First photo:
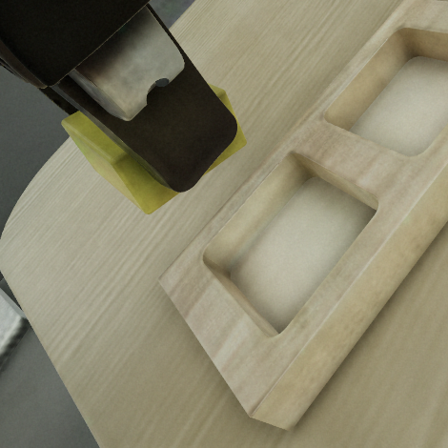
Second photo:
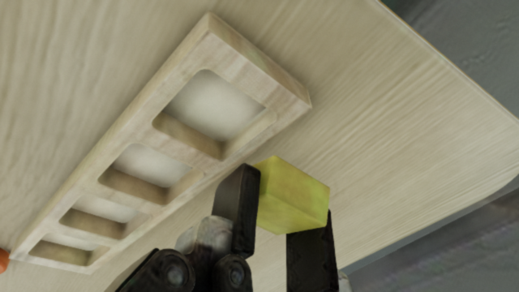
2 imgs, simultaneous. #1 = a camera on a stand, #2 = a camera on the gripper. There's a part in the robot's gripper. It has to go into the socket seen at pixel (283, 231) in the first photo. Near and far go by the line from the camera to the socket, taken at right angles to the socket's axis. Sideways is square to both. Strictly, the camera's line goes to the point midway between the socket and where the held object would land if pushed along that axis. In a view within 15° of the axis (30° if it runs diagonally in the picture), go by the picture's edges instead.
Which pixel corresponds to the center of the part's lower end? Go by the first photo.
[171, 158]
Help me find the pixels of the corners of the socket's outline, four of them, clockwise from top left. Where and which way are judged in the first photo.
[291, 148], [387, 201], [272, 344], [197, 255]
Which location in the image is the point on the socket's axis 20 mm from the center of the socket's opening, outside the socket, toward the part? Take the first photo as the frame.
[231, 186]
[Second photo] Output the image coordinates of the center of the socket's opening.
[214, 121]
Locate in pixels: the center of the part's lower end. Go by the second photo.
[279, 180]
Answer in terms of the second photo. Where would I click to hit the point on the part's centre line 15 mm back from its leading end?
[273, 213]
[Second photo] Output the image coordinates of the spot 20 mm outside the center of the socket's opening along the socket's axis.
[213, 158]
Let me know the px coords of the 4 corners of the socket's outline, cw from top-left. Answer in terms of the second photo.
[203, 65], [280, 117], [221, 162], [146, 125]
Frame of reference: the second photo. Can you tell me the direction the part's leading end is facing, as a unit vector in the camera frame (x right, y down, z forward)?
[0.21, -0.83, 0.52]
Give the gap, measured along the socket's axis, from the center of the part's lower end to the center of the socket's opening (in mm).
18.2 mm
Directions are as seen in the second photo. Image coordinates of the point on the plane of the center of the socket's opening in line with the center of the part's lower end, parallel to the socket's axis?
[275, 148]
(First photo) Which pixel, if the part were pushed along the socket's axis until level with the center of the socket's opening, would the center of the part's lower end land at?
[216, 195]
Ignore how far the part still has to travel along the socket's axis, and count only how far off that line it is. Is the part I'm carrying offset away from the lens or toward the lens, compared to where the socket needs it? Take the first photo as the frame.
It's offset away from the lens.
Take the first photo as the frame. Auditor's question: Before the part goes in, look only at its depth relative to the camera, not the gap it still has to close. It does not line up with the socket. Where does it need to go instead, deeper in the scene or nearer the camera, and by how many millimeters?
Nearer the camera, 32.6 mm
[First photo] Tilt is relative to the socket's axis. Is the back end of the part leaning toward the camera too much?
Yes
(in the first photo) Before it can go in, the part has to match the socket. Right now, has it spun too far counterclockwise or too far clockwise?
counterclockwise
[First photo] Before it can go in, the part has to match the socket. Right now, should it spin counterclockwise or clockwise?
clockwise
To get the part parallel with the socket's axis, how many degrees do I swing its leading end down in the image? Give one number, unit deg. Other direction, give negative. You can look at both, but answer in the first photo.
-18
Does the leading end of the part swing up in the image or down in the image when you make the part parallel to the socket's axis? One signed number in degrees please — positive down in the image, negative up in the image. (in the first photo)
-18
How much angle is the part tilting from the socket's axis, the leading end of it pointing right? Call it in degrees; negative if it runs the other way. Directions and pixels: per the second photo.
+16
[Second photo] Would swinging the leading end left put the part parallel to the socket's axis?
yes
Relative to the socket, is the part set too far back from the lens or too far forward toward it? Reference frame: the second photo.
Too far back from the lens, 20.2 mm.
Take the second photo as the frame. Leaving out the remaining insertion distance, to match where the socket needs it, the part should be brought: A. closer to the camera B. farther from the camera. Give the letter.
A
